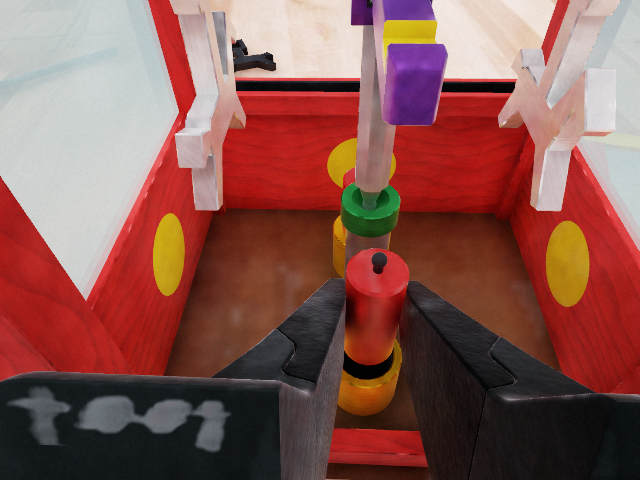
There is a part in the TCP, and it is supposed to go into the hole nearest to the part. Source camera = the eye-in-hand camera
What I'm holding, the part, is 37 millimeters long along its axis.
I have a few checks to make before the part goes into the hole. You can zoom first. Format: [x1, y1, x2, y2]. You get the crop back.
[260, 190, 460, 390]
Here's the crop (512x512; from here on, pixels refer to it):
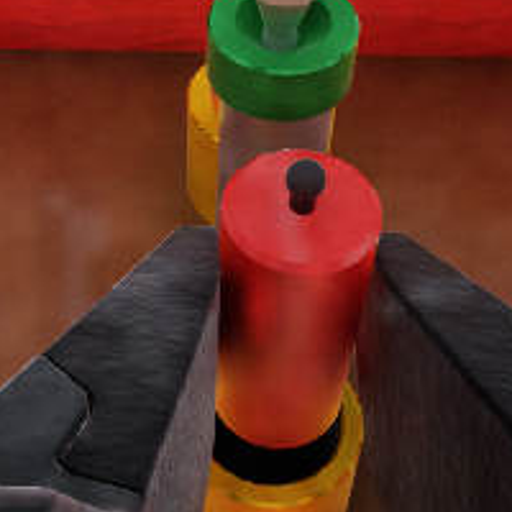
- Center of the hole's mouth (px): x=269, y=416
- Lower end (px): x=275, y=391
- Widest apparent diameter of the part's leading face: 132 px
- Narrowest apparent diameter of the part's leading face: 114 px
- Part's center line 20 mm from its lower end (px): x=290, y=284
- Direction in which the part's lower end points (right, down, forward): [0.01, 0.68, 0.74]
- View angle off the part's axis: 30.1 degrees
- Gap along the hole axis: 1 mm
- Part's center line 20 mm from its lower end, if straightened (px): x=287, y=282
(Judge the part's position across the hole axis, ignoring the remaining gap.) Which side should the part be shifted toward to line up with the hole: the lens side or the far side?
the lens side
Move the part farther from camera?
No
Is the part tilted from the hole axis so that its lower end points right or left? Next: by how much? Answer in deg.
0.9 degrees left
